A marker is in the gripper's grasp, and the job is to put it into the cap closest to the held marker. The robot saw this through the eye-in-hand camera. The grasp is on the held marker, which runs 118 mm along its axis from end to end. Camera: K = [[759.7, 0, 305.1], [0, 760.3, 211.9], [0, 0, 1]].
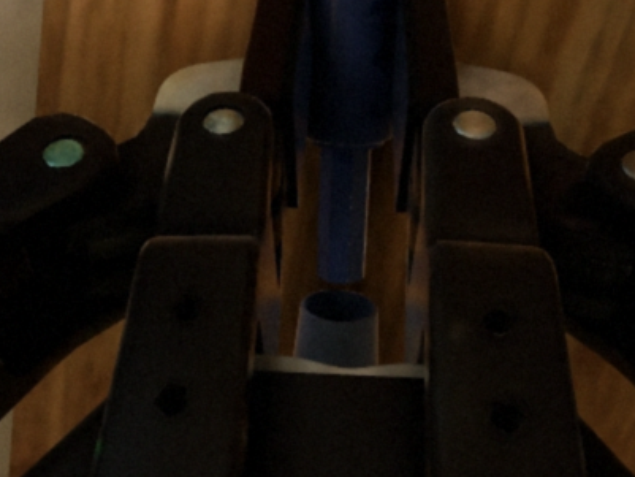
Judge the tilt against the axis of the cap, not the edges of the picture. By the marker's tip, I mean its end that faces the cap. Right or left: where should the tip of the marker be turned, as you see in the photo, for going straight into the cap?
left

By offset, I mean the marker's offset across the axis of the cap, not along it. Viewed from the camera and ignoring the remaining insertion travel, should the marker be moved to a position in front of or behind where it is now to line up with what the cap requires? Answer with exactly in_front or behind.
behind
